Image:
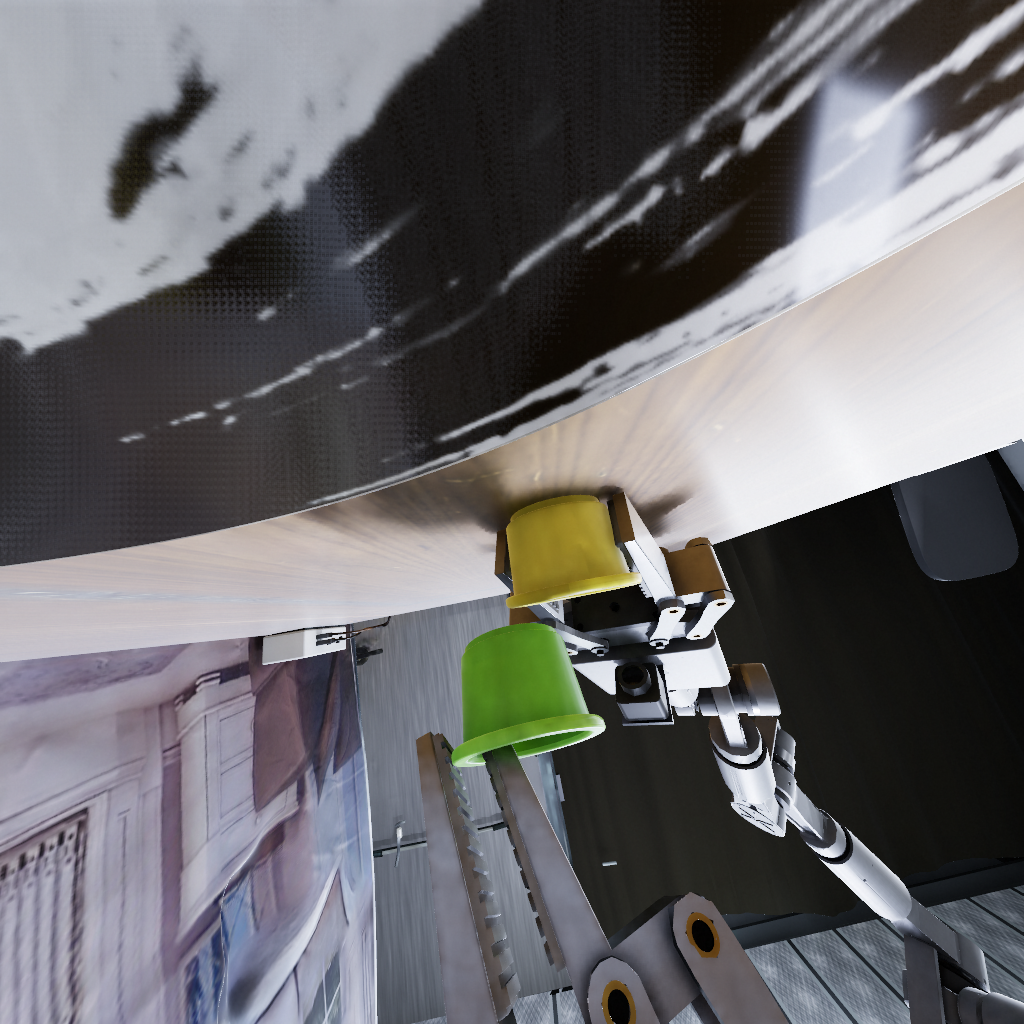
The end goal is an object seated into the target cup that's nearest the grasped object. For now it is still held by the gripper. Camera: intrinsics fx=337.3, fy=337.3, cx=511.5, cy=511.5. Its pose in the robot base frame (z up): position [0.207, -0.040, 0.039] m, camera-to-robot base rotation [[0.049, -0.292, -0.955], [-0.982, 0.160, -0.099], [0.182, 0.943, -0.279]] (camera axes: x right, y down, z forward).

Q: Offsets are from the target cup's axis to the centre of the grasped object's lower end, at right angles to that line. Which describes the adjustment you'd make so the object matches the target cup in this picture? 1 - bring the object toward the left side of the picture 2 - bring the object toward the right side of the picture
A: 2
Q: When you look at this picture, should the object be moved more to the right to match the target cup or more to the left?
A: right
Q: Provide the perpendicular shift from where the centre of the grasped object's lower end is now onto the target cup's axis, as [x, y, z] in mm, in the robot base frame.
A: [0.7, -28.1, 0.0]
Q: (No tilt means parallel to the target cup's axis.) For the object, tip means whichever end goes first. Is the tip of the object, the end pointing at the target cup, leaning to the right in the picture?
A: No
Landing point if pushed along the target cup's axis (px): (505, 609)
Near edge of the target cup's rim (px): (579, 594)
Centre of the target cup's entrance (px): (573, 596)
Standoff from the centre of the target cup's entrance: 13.1 mm
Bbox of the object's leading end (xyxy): [464, 622, 556, 661]
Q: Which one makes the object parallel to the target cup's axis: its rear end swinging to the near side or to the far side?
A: Far side
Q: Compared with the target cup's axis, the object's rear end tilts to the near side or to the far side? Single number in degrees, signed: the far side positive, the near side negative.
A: -24
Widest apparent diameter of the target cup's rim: 113 px
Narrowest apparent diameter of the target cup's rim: 1 px
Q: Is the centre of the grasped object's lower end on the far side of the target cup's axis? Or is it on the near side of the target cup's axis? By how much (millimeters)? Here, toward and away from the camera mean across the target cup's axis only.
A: Hard to tell from this view: probably between 7.0 mm to the near side and 10.0 mm to the far side. A closer look or another angle would help.
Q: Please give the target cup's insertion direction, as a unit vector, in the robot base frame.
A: [0.00, 0.00, -1.00]
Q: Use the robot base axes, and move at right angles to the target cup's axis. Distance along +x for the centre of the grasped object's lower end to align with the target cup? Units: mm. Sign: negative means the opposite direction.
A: 0.7
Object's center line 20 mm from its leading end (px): (521, 700)
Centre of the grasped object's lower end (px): (511, 643)
